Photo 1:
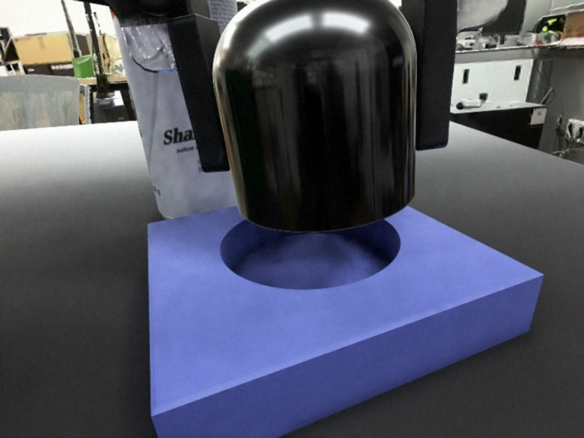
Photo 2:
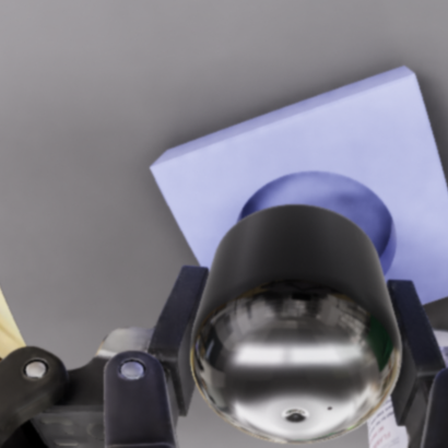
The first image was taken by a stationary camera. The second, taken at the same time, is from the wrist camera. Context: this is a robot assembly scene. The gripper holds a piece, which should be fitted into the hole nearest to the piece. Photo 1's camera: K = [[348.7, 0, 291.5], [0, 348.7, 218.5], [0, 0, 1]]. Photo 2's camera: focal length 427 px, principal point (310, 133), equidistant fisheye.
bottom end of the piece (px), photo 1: (323, 193)
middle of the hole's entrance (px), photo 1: (308, 237)
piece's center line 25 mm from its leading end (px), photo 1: (315, 108)
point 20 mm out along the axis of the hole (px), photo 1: (305, 174)
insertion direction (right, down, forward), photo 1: [0.07, 0.91, 0.41]
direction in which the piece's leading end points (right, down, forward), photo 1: [0.13, 0.90, 0.41]
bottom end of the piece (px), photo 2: (296, 278)
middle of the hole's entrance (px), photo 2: (315, 246)
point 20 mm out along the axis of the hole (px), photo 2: (313, 282)
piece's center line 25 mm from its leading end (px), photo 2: (295, 332)
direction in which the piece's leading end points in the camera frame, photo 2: [-0.02, -0.29, 0.96]
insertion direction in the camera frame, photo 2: [0.04, -0.29, 0.96]
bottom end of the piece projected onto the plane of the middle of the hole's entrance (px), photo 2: (298, 256)
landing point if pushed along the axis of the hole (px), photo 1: (325, 229)
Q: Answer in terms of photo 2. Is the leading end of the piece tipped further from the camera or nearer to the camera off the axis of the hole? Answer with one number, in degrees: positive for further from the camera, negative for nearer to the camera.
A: 0
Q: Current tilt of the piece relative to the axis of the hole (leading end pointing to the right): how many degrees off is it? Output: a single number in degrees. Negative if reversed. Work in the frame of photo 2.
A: -3
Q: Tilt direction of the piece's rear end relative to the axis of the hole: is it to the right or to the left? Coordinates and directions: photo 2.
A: right
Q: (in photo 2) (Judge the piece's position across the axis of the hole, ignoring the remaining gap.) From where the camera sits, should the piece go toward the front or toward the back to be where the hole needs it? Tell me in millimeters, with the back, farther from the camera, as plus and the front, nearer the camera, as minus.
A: -4.8 mm
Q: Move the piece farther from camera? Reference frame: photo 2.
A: No
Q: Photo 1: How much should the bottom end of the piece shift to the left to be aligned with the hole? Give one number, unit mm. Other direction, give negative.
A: 5.2
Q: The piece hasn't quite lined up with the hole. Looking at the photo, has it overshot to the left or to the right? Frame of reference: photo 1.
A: It has overshot to the right.
